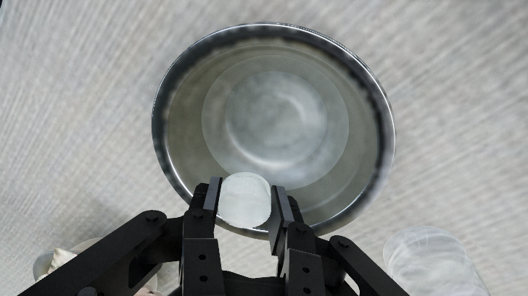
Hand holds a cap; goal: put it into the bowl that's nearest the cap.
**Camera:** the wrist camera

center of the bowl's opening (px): (263, 155)
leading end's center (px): (245, 191)
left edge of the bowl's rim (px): (162, 122)
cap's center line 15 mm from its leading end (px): (244, 210)
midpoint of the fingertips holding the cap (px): (245, 200)
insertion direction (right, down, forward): [0.20, -0.50, 0.84]
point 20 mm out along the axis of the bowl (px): (257, 175)
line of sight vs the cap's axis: 44°
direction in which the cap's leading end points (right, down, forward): [0.03, -0.60, 0.80]
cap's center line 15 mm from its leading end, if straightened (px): (239, 207)
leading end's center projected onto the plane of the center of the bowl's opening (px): (246, 188)
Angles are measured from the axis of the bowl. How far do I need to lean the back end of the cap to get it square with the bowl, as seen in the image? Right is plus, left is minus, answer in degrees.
-10°
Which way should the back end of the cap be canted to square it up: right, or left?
It should be canted left.
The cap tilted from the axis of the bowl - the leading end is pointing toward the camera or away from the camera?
toward
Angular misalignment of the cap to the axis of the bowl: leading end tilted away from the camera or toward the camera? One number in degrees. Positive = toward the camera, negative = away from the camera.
3
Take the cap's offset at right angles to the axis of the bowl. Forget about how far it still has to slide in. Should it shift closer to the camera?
Yes
